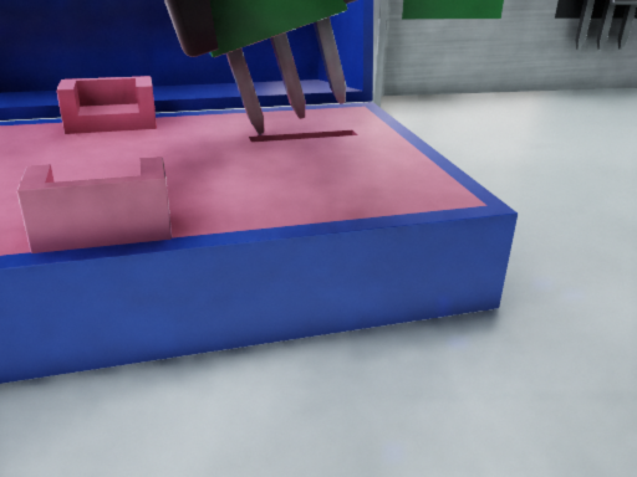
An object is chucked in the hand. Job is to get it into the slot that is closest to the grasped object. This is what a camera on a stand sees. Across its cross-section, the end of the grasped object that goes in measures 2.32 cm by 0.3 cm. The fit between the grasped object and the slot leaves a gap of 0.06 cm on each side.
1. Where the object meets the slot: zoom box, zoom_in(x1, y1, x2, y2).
zoom_in(210, 0, 440, 230)
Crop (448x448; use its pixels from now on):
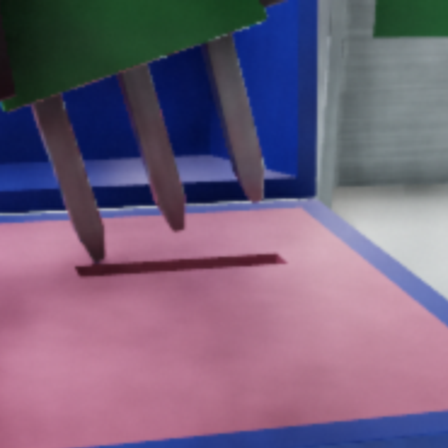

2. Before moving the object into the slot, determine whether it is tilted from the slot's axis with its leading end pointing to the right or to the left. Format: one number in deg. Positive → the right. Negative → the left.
16

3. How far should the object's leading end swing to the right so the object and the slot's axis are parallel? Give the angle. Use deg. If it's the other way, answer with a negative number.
-16

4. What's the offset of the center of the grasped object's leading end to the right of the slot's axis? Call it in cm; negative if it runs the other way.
-0.05

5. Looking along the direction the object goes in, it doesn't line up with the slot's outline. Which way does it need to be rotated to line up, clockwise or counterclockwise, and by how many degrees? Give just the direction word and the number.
clockwise 2

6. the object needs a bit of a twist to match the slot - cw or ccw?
cw

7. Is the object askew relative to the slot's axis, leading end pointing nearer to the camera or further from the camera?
Further

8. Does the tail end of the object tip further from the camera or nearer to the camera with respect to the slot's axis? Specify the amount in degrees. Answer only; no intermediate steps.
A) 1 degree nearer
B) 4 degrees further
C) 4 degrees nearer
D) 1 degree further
C

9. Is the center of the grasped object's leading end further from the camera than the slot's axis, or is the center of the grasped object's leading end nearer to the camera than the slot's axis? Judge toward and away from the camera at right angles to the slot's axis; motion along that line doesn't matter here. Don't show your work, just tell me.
Further

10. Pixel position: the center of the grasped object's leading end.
(178, 230)

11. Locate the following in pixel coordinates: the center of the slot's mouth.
(182, 264)

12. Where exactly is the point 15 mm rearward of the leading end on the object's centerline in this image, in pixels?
(142, 105)

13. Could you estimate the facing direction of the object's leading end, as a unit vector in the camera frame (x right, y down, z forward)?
[0.26, 0.82, 0.51]

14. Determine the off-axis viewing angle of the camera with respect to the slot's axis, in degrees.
72

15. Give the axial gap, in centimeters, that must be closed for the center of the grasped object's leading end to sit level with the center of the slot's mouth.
0.35 cm

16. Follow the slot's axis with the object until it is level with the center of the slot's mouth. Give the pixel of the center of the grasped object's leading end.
(178, 259)

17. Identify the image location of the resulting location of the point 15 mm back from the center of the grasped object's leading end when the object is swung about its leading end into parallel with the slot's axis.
(180, 98)

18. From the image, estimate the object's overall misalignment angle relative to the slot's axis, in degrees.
17
